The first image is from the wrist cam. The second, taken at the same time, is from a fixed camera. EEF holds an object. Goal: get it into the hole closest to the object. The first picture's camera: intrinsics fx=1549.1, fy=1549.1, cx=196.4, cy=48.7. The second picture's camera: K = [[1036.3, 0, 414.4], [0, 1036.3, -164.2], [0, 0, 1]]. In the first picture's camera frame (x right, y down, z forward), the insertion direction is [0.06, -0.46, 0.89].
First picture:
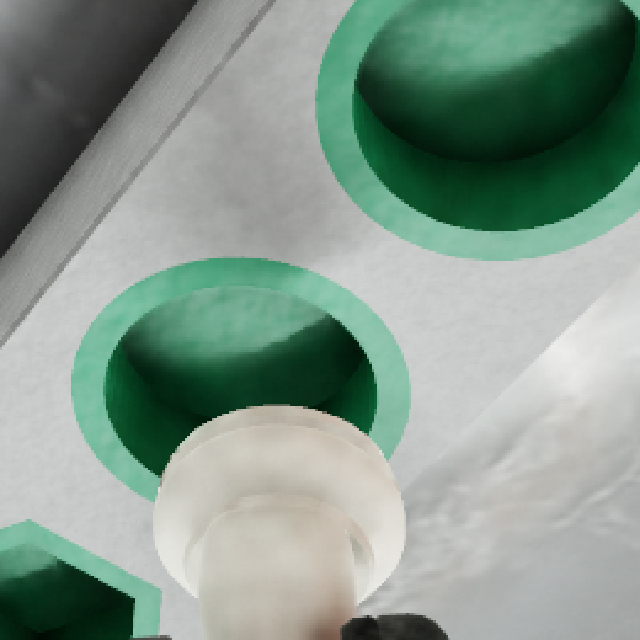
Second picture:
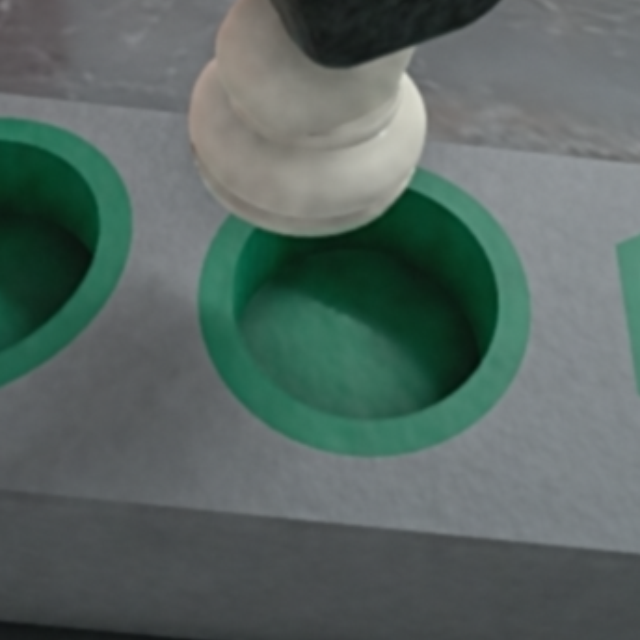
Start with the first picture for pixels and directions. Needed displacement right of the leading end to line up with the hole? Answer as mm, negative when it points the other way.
-3
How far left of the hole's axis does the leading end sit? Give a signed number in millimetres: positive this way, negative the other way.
-3
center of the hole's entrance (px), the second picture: (366, 286)
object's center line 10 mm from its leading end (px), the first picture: (278, 593)
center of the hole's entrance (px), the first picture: (239, 397)
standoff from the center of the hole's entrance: 17 mm
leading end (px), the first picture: (278, 484)
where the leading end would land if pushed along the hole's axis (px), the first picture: (280, 345)
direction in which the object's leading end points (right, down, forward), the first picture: [0.04, -0.52, 0.85]
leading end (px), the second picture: (303, 152)
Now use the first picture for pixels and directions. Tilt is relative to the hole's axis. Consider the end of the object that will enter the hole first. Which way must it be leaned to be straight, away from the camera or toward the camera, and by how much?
Away from the camera, 4°
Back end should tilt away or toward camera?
toward
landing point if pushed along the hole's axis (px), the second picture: (291, 283)
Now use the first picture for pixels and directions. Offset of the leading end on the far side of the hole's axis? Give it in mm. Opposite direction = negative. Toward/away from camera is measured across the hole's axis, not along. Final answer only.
-6
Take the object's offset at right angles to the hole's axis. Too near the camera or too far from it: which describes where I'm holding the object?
Too near the camera.
